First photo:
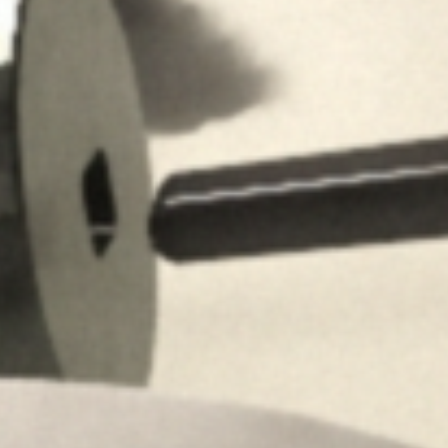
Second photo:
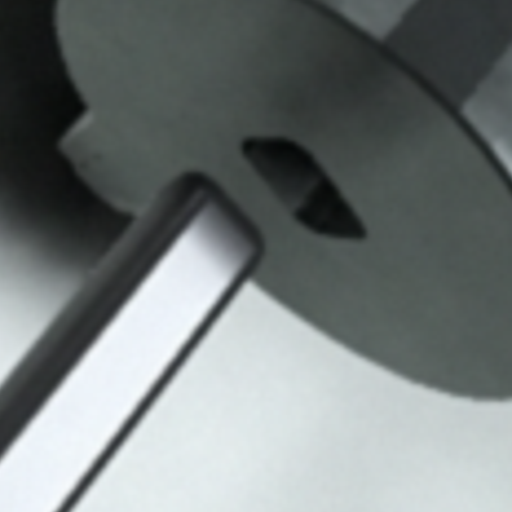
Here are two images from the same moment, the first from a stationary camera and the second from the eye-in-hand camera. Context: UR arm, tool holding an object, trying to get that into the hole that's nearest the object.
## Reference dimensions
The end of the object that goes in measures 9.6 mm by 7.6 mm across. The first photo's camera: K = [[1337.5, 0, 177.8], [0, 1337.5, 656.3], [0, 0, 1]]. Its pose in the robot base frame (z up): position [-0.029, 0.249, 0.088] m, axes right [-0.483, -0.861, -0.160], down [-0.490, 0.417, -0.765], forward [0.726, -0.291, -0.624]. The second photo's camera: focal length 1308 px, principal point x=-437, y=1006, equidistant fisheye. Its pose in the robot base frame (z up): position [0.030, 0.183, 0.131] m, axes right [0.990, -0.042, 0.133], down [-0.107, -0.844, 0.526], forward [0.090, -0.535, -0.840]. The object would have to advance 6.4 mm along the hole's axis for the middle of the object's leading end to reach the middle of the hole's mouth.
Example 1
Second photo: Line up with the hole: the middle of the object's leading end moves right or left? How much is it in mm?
right, 3.9 mm

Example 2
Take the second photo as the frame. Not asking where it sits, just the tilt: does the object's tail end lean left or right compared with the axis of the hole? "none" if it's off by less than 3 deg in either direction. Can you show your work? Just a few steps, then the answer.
Leading end at x=228, y=202
30 mm back along its center line: x=18, y=464
If it were straight, that would be at x=14, y=461
The difference has a component of 4.8 px right
At about 12.8 px/mm, that's 4.8 / 12.8 = 0.4 mm
Its tail end leans asin(0.4 / 30) = 1° that way, so its leading end points left
Answer: none

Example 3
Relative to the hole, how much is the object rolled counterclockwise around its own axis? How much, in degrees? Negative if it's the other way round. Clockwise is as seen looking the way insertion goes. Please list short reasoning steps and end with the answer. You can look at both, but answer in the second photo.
Across its leading end, its midline runs from x=191, y=163 to x=263, y=241
Matched to the hole, that would run from x=194, y=163 to x=260, y=241
So it's rolled about 6° counterclockwise
Answer: 6
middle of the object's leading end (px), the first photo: x=152, y=220
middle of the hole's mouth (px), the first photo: x=100, y=203
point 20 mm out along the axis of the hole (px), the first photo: x=284, y=185
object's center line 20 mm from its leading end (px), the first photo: x=342, y=201
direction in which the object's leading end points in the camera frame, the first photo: [-0.97, 0.02, 0.23]
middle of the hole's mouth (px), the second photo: x=302, y=188
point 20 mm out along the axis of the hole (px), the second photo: x=171, y=349
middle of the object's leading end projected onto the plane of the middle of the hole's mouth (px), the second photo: x=268, y=153
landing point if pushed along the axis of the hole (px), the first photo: x=93, y=226
